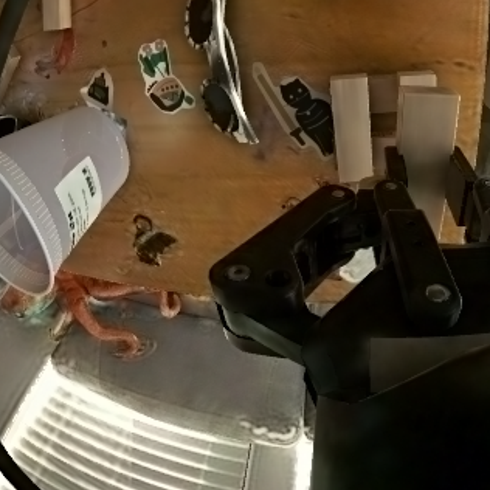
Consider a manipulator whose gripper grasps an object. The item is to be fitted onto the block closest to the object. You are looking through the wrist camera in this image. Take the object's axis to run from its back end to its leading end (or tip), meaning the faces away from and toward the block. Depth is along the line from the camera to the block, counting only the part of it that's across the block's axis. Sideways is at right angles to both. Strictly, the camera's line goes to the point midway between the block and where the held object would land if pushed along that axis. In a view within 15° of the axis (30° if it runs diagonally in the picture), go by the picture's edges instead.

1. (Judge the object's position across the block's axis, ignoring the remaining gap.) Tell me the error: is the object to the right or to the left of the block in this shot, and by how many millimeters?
To the left, 7.2 millimeters
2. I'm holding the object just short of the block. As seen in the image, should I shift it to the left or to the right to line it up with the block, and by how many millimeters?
To the right, 7.2 mm
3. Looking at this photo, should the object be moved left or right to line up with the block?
It should be moved right.
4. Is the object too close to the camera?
Yes.
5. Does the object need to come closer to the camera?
No.
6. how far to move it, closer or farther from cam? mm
farther, 15.4 mm
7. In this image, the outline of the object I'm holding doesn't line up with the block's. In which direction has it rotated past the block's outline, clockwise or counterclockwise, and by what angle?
Clockwise, 5°.
